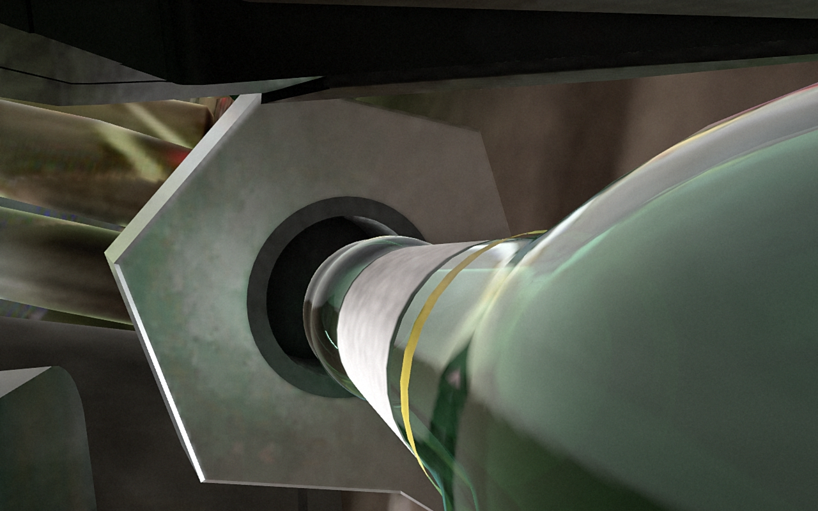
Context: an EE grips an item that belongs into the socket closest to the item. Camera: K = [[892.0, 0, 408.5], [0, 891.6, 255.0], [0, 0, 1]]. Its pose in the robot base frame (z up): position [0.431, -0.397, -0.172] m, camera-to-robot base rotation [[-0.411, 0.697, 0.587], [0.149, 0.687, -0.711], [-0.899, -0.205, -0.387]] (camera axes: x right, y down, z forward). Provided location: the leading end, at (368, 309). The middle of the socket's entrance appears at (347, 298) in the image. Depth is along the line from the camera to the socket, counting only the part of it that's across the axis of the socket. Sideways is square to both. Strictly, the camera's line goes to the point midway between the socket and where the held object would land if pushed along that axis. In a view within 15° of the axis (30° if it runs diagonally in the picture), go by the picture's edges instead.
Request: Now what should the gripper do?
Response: Move the item 0.5 mm toward the top of the picture and 4.4 mm toward the viewer. Then slide it straight in.
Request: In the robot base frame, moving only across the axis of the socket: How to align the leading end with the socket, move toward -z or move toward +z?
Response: +z
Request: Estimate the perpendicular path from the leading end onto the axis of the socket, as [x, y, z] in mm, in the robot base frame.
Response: [-1.0, -0.8, 4.3]
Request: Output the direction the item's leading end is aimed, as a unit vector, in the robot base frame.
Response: [0.64, -0.77, -0.01]
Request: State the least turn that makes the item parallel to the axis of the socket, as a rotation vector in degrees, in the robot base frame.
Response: [0, 0, 0]
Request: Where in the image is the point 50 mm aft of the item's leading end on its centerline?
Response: (490, 359)
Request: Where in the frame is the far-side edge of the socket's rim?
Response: (417, 325)
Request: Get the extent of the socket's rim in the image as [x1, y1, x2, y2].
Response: [266, 215, 423, 379]
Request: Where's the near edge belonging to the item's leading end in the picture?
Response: (306, 284)
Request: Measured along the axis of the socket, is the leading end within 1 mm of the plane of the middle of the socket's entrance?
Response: Yes
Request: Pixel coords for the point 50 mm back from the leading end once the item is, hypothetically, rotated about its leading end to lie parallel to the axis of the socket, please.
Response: (492, 358)
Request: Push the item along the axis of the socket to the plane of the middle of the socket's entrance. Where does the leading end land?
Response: (367, 308)
